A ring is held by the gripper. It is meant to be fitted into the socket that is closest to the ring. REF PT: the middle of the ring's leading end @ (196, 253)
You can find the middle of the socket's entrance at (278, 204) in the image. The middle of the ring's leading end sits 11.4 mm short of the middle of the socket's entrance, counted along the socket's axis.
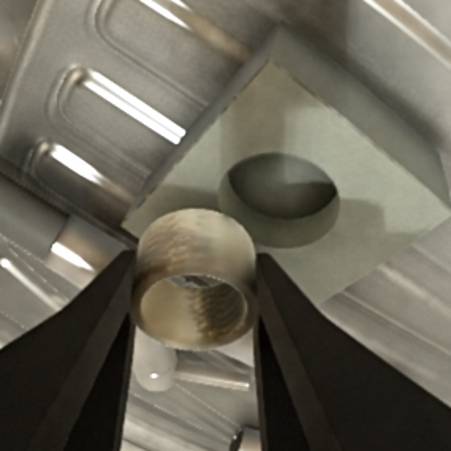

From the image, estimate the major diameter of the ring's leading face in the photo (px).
115 px
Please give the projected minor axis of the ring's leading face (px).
85 px
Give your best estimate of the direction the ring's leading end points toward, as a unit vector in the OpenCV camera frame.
[0.01, -0.46, 0.89]
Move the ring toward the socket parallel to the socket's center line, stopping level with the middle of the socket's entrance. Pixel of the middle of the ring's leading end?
(207, 224)
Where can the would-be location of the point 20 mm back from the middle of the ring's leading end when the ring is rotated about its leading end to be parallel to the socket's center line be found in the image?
(173, 314)
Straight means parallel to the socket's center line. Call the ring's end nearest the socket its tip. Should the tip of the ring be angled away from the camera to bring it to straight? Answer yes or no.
no
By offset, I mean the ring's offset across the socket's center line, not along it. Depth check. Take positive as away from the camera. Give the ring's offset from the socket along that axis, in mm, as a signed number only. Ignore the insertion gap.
+13.5
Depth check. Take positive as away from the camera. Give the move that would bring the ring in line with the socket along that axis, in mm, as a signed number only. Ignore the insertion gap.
-13.5
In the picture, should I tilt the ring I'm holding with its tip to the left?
No
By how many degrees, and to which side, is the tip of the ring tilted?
12° to the left
